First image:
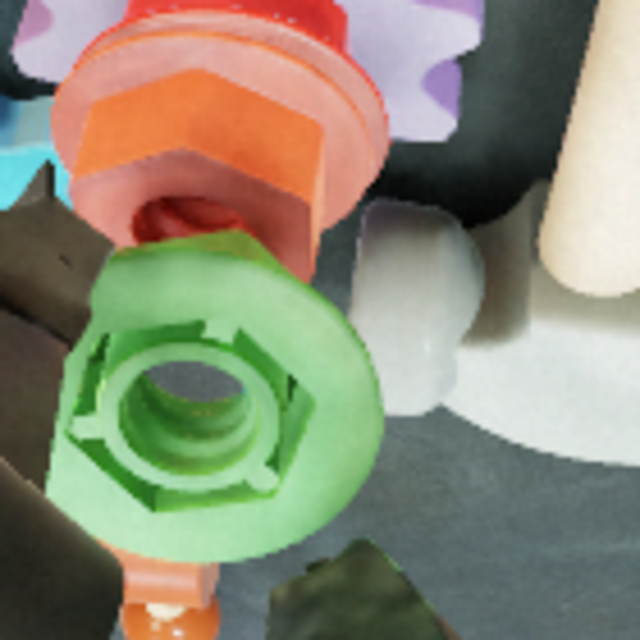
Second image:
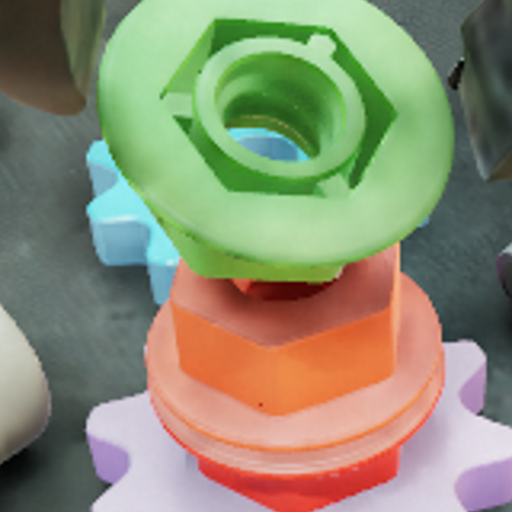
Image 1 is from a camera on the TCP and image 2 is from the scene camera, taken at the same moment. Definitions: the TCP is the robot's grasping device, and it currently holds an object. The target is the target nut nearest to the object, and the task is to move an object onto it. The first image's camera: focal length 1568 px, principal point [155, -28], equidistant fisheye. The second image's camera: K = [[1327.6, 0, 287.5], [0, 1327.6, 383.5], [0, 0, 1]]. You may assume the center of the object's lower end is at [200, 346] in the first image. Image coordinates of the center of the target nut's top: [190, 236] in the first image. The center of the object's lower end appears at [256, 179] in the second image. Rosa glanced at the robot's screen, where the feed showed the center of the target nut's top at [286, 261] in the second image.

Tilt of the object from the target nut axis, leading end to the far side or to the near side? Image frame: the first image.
Far side
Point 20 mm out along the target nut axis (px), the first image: [156, 404]
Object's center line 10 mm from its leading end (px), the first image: [191, 405]
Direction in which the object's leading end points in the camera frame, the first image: [0.11, -0.33, 0.94]
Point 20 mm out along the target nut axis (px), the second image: [272, 106]
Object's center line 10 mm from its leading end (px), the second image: [276, 120]
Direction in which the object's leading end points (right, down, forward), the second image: [-0.21, 0.44, 0.87]
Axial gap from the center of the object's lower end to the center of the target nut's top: 12.6 mm
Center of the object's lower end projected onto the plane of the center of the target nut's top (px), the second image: [266, 273]
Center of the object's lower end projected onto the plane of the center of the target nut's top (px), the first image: [220, 242]
